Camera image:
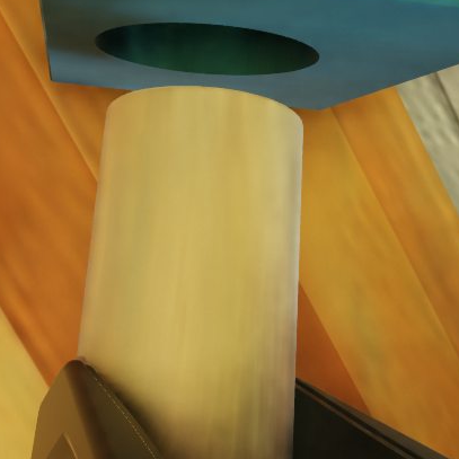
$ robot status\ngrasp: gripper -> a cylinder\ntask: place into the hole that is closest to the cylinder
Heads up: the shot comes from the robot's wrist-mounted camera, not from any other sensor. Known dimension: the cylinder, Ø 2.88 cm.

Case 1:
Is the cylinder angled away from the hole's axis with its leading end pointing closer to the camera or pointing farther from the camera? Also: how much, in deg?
10° farther
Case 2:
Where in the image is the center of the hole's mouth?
[205, 52]
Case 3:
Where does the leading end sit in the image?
[204, 117]
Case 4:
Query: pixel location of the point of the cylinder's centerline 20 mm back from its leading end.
[193, 254]
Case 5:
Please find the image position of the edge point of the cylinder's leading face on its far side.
[202, 143]
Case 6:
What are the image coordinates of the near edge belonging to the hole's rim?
[207, 23]
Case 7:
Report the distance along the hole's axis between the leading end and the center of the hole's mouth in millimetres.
9.9 mm
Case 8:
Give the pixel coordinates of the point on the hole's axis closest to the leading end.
[200, 117]
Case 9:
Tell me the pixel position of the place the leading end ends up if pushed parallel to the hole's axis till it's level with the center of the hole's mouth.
[209, 52]
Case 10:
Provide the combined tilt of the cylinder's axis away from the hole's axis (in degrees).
10
